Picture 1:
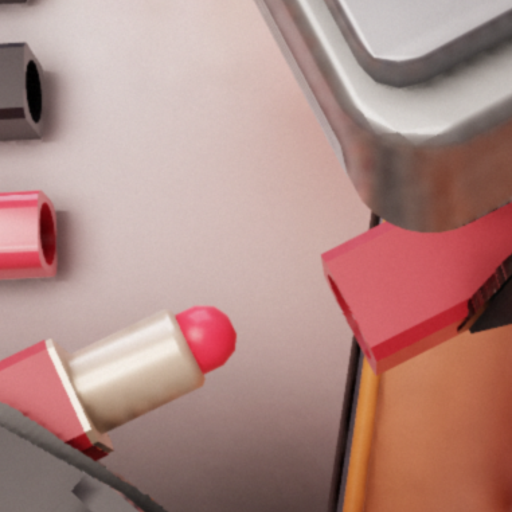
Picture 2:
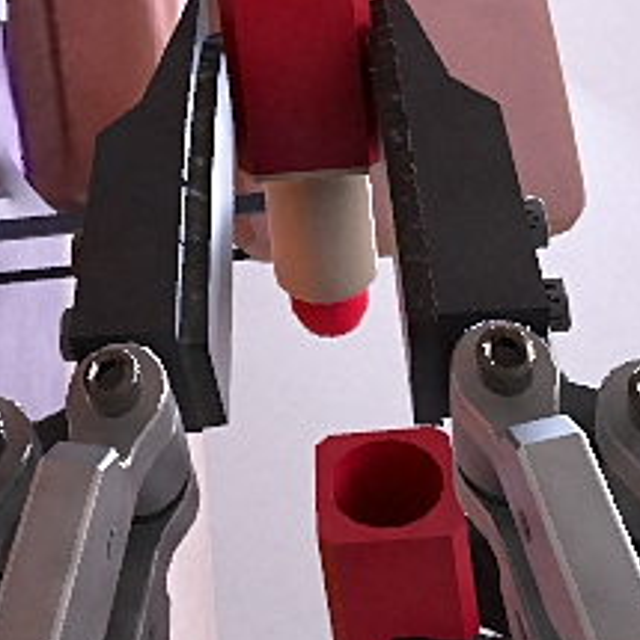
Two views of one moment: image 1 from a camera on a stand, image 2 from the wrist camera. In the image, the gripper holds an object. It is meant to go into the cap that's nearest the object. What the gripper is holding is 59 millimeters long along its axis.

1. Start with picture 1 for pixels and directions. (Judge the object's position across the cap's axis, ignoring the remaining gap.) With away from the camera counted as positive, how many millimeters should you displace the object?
-6.7 mm

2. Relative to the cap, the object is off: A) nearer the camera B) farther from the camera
B

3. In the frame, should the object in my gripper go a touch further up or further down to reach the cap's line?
down

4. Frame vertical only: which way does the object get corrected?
Toward the bottom

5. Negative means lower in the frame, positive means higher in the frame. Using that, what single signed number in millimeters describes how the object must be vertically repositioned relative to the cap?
-8.1 mm
